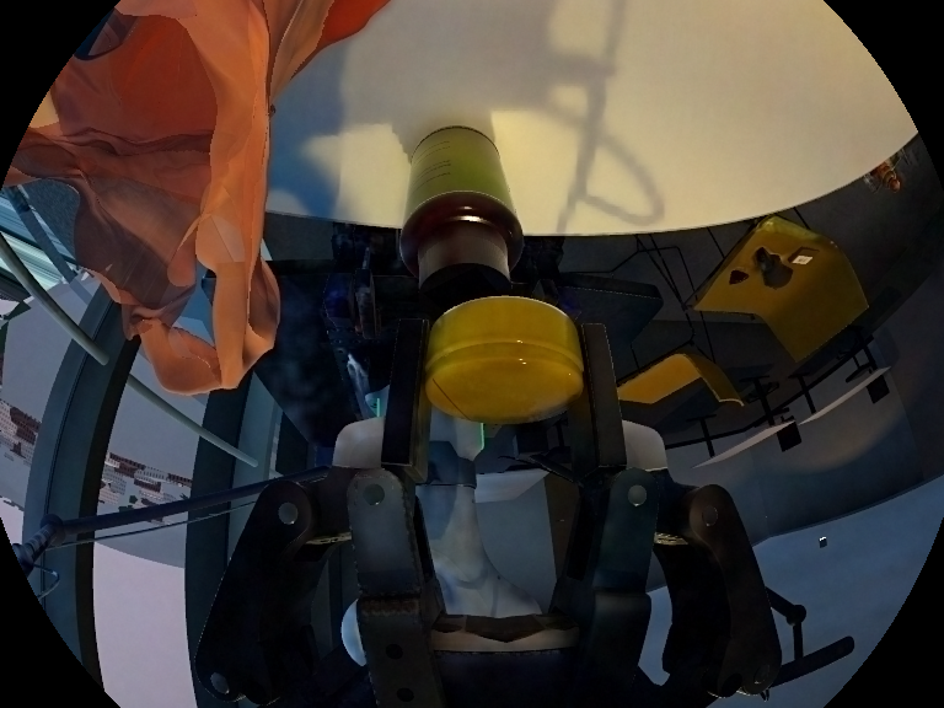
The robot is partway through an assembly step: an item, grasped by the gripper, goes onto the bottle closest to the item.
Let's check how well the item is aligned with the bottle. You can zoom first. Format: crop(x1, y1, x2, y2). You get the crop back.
crop(380, 120, 710, 450)
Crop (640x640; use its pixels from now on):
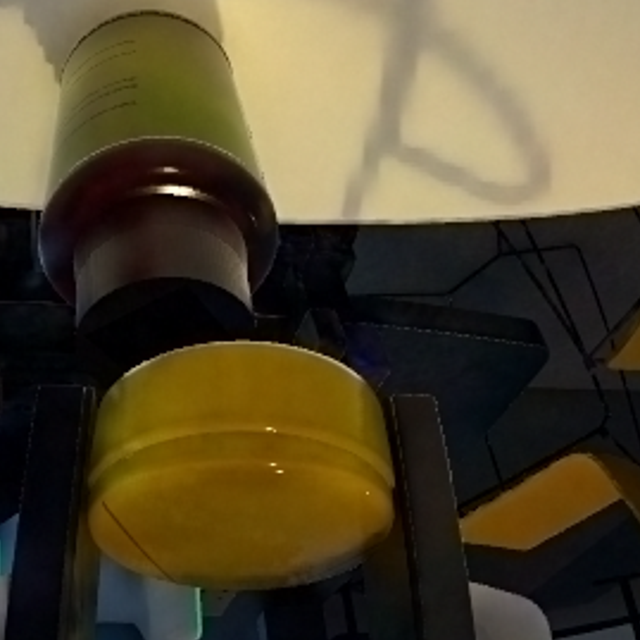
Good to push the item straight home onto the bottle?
No. Tilt the item's tail end 6° right, pivoting on its leading end. Move the item 9.9 mm left and 11.8 mm away from the camera. Then slide it straight on.
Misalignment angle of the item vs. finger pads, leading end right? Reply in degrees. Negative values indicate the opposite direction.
+1
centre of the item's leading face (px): (240, 435)
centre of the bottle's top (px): (166, 343)
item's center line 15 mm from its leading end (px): (240, 534)
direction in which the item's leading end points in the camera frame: [0.04, -0.86, 0.51]
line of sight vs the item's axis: 57°
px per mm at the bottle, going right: 5.6
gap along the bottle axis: 28.7 mm
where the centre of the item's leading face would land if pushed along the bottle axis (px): (218, 290)
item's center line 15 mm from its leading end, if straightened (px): (253, 532)
